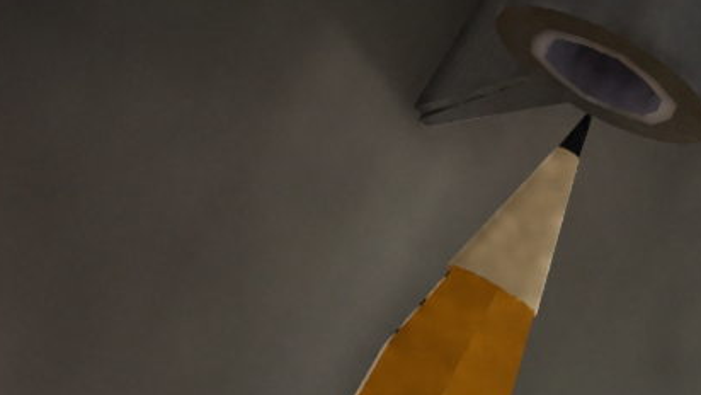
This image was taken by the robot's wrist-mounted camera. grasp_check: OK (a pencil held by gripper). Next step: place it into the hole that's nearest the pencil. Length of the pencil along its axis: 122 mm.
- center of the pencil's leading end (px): (589, 115)
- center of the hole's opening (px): (601, 78)
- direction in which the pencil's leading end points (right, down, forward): [0.48, -0.83, 0.29]
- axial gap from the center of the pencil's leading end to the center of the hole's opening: 1.0 mm
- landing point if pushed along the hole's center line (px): (597, 100)

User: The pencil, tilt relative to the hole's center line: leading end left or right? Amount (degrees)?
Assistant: 0°

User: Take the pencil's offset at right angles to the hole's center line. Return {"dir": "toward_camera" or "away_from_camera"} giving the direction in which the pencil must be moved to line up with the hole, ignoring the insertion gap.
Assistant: {"dir": "toward_camera"}

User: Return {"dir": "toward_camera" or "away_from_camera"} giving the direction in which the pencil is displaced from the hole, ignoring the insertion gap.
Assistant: {"dir": "away_from_camera"}
